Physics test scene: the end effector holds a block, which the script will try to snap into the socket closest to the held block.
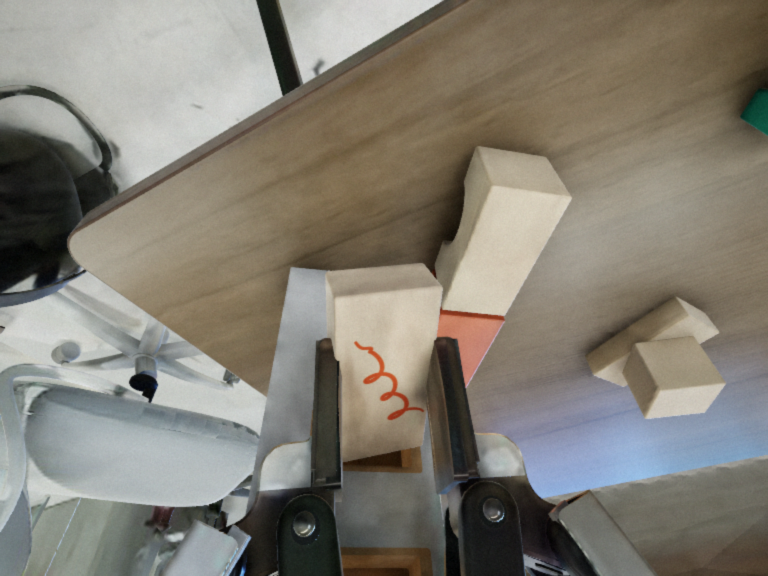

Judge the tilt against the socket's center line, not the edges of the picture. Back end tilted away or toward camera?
away
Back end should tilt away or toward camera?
toward
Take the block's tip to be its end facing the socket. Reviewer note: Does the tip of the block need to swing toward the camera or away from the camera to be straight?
The tip needs to swing 13° away from the camera.
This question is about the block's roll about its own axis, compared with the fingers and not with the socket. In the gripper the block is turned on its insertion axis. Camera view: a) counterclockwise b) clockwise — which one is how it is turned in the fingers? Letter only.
a
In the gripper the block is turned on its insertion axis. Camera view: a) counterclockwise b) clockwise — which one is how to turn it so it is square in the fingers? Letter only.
b
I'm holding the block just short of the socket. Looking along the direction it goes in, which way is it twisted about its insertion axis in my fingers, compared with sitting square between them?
Counterclockwise
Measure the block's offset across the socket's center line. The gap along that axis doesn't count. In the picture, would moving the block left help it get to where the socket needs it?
Yes
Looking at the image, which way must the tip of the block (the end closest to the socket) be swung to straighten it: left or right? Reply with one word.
left
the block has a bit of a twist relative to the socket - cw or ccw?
ccw
